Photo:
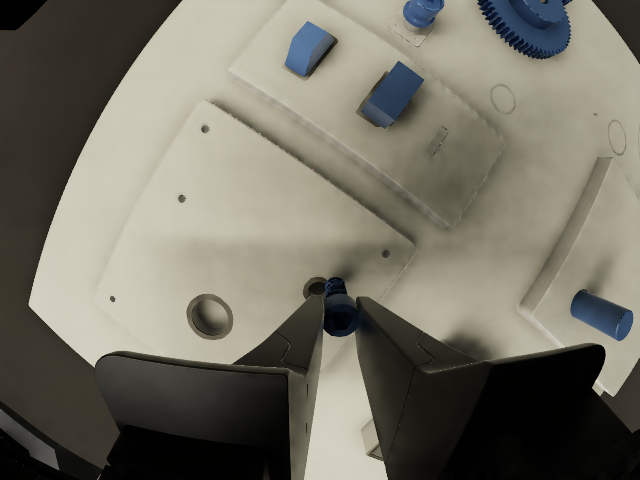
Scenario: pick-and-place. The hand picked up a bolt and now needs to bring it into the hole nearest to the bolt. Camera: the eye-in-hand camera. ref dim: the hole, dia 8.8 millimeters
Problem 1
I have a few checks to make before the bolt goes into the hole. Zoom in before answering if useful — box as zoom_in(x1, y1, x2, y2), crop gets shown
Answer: zoom_in(300, 250, 400, 350)
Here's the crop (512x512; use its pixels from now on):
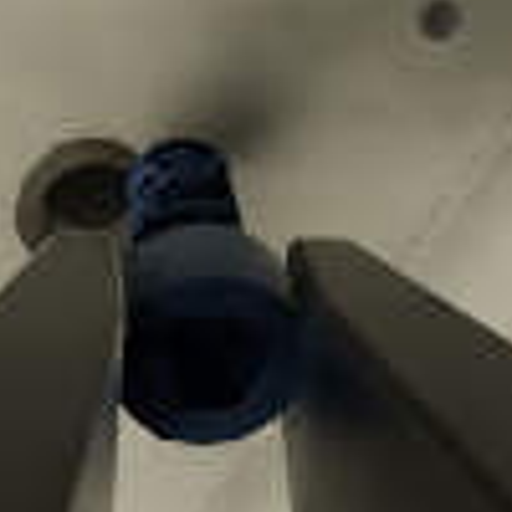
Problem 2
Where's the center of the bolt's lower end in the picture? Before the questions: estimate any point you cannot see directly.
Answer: (178, 181)
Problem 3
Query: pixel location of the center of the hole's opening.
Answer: (94, 215)
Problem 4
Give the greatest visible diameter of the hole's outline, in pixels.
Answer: 109 px
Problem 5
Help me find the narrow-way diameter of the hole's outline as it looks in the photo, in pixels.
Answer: 103 px
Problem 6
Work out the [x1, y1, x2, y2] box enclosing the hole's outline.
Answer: [39, 163, 148, 266]
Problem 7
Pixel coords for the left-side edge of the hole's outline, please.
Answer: (40, 225)
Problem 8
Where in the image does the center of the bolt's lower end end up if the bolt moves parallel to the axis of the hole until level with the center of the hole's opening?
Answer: (176, 173)
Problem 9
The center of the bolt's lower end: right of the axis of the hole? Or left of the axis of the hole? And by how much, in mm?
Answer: Right, 7.1 mm
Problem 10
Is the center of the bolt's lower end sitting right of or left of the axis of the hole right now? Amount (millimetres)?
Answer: Right, 7.1 mm
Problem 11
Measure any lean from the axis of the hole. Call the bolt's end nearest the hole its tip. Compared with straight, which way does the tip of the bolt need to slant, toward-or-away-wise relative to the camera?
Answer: Away from the camera
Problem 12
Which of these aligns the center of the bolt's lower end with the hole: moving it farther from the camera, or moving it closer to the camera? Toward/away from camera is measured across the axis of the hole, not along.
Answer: Farther
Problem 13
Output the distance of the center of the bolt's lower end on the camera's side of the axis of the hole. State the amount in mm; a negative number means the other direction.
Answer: 2.2
